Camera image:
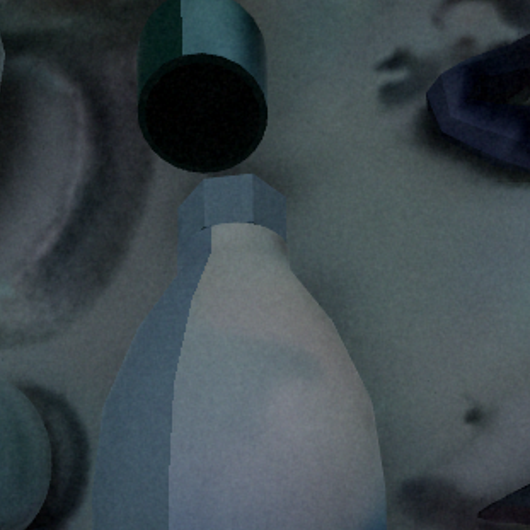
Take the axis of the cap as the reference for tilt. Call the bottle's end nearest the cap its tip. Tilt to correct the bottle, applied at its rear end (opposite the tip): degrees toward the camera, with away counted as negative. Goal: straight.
-5°
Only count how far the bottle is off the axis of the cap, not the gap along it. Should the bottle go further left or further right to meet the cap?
left
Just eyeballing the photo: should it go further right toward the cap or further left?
It should go further left.
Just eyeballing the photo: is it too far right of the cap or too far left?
It's too far right.
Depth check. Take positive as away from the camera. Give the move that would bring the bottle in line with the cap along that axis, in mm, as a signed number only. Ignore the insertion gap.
+2.4
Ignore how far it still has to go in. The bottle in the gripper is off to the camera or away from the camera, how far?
To the camera, 2.4 mm.
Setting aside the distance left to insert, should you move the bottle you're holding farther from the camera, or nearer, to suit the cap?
Farther
